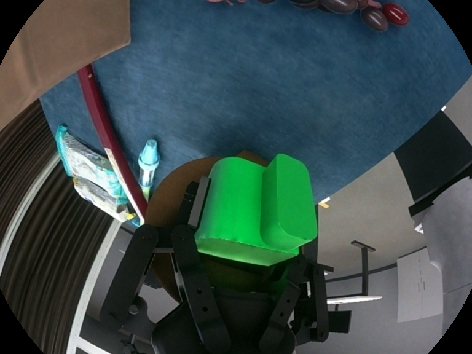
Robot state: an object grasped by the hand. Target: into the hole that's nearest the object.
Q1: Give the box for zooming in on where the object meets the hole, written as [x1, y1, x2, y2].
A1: [110, 150, 310, 350]
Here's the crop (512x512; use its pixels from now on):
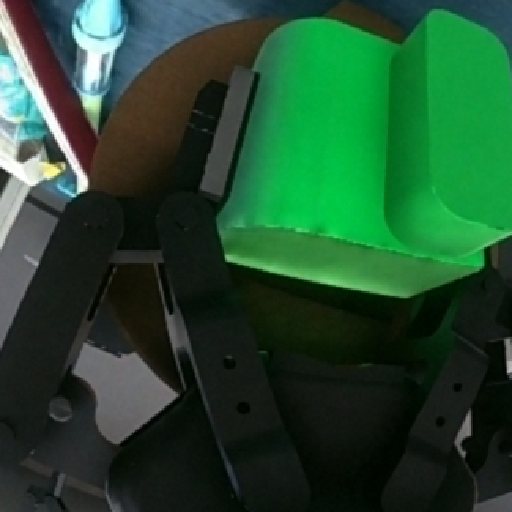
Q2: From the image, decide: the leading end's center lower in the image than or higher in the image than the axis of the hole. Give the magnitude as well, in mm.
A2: Higher, 4.5 mm
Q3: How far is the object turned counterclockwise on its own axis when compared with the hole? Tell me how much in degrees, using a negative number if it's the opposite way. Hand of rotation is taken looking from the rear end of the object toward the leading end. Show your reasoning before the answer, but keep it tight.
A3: Across its leading end, its midline runs from (226, 156) to (409, 208)
Matched to the hole, that would run from (229, 148) to (408, 216)
So it's rolled about 5° counterclockwise
Final answer: 5
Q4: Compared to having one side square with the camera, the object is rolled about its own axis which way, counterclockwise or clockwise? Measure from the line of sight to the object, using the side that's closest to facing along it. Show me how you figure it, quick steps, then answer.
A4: Across its leading end, its midline runs from (226, 156) to (409, 208)
Square to the camera, that would run from (253, 115) to (394, 252)
So it's rolled about 33° counterclockwise
Final answer: Counterclockwise
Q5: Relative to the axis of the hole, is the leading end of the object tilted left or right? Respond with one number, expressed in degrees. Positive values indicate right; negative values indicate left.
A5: 2
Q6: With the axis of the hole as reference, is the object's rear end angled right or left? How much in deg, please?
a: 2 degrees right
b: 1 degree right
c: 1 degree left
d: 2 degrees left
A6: d
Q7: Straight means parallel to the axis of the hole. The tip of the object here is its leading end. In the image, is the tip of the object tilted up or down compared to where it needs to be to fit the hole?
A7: down
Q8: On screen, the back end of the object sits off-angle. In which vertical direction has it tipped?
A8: Up
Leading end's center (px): (323, 185)
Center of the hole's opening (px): (328, 207)
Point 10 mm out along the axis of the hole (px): (342, 198)
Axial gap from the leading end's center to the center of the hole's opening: 7.4 mm
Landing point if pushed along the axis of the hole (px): (313, 191)
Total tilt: 5 degrees
